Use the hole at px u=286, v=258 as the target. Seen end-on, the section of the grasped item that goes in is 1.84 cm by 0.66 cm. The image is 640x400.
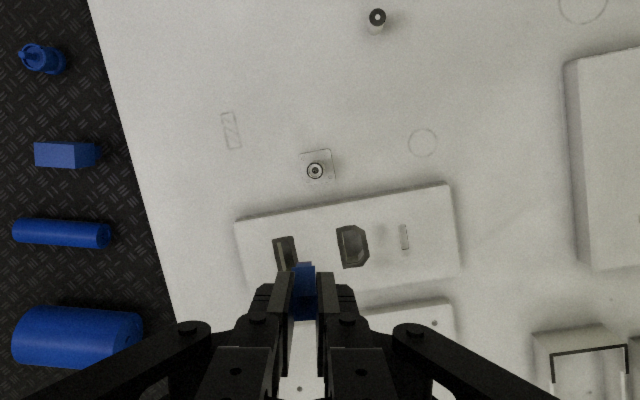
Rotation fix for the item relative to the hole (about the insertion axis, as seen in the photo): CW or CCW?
CCW

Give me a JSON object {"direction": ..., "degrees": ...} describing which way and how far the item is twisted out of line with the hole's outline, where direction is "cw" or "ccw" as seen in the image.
{"direction": "cw", "degrees": 6}

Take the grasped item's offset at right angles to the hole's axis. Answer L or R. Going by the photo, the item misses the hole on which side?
R

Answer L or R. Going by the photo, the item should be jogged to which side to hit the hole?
L

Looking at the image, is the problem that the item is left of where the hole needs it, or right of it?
It's right of it.

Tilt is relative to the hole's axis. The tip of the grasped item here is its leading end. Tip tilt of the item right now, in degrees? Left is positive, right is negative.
+4°

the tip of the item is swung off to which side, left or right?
left

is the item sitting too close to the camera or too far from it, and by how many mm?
too close to the camera, 8.8 mm

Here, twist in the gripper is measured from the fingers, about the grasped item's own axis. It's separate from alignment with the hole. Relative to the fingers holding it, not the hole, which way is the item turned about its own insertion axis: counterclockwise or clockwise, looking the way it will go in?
Counterclockwise

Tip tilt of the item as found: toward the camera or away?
As found, the tip is tilted 2° away from the camera.
